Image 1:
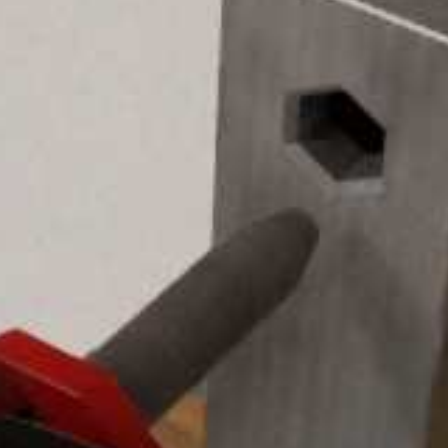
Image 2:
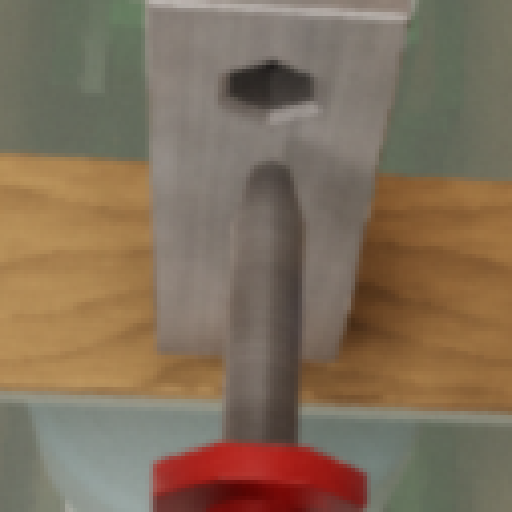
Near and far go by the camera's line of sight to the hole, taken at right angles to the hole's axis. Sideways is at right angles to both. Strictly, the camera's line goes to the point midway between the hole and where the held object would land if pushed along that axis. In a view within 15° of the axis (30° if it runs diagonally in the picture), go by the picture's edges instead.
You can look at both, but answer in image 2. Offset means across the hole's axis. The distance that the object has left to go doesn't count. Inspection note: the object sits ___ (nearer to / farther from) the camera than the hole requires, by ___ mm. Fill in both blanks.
Farther from, 4.7 mm
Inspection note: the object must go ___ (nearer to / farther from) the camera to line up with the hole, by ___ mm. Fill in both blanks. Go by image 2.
Nearer to, 4.7 mm
